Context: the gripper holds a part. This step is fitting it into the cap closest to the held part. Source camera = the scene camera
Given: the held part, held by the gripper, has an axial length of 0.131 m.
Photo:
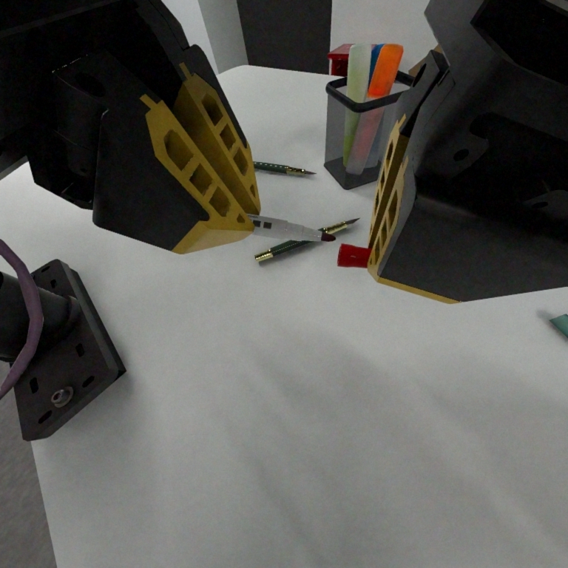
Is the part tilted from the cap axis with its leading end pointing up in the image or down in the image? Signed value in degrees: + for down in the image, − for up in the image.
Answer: +3
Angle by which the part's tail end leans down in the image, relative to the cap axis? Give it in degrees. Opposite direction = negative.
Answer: -3
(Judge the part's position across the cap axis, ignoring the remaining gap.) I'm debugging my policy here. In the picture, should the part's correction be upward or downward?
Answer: Downward
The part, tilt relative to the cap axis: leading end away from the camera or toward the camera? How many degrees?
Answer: Unclear from this view: somewhere between 6° toward and 25° away. I'd look again from closer, or from another side.
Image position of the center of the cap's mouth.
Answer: [338, 255]
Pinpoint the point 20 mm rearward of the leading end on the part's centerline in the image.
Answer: [301, 233]
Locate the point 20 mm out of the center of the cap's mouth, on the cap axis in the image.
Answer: [305, 250]
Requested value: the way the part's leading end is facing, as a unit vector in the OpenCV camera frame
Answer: [0.98, 0.19, -0.07]
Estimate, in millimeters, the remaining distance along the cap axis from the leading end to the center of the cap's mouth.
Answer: 3.5 mm
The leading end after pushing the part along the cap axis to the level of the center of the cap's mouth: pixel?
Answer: [341, 239]
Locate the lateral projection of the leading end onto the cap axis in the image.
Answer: [333, 254]
